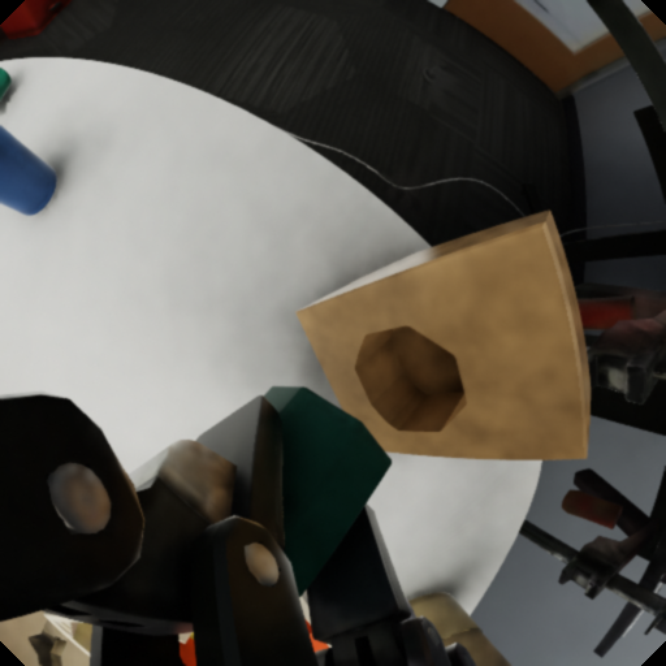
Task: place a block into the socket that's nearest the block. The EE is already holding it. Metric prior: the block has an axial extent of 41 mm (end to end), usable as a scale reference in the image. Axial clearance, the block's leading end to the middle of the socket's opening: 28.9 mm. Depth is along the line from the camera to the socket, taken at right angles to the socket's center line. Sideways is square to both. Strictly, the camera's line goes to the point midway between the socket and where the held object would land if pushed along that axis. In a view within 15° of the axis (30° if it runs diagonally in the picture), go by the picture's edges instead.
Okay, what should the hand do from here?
Swing the block's rear end 10° left and 11° to the near side, pivoting on its leading end. Move the block 6.3 mm right and 4.3 mm to the near side. Then push it straight in.
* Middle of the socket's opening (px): (407,386)
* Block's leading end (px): (332,432)
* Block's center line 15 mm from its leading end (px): (299,474)
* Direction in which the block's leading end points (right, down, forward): [0.56, -0.62, 0.55]
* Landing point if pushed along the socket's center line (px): (387,380)
